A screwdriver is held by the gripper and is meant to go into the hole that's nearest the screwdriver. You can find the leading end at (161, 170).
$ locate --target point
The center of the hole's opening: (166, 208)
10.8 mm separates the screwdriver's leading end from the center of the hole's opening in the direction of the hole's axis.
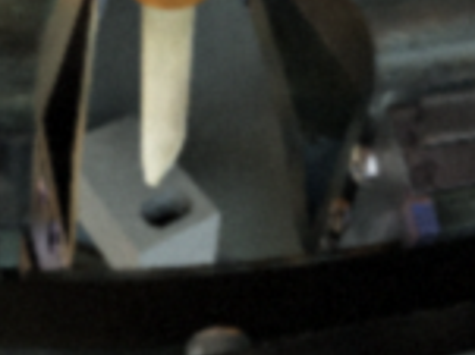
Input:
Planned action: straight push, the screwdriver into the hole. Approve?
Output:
No. Swing the screwdriver's back end 5° away from the viewer, pivoting on its leading end. Shift the screwdriver 1.7 mm to the right and 6.2 mm toward the viewer. Then push it straight in.

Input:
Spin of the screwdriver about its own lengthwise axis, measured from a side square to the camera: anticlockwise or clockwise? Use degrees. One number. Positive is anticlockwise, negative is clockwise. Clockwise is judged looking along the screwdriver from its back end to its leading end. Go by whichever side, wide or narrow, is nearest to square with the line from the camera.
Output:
-28
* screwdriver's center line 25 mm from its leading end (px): (163, 120)
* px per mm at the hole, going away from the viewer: 2.7
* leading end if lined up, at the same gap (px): (167, 187)
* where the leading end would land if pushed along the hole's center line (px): (161, 191)
